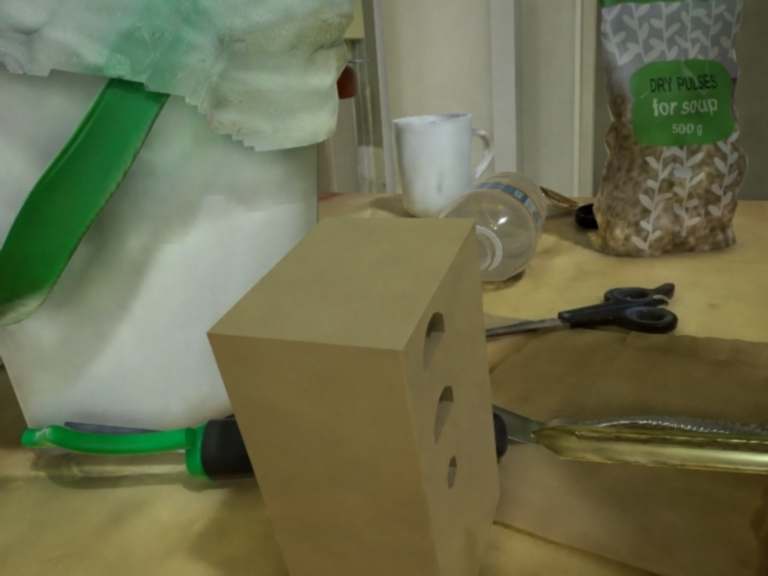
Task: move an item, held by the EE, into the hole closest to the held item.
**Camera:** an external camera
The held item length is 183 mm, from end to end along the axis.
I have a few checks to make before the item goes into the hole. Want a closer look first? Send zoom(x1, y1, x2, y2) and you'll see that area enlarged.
zoom(360, 246, 690, 576)
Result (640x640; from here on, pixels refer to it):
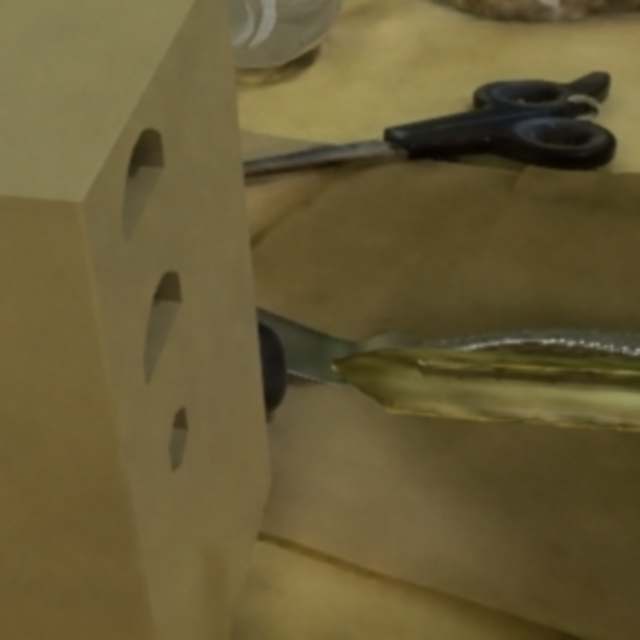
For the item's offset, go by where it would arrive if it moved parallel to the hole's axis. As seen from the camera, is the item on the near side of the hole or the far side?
far
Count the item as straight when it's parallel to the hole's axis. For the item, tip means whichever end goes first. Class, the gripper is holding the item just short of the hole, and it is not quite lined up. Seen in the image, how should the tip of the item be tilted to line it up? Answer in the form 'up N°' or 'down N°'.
up 2°
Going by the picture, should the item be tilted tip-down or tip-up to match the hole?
tip-up
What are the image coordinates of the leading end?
(331, 365)
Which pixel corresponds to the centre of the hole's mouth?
(161, 315)
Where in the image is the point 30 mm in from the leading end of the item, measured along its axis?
(627, 394)
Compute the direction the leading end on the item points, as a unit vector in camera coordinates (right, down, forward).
[-0.92, -0.01, 0.40]
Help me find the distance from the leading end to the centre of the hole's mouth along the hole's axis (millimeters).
20 mm
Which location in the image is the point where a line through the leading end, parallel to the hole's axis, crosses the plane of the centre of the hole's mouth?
(162, 342)
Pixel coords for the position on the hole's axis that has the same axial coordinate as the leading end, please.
(332, 336)
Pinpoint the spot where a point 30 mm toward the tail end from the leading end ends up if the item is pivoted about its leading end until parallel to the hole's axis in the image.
(627, 404)
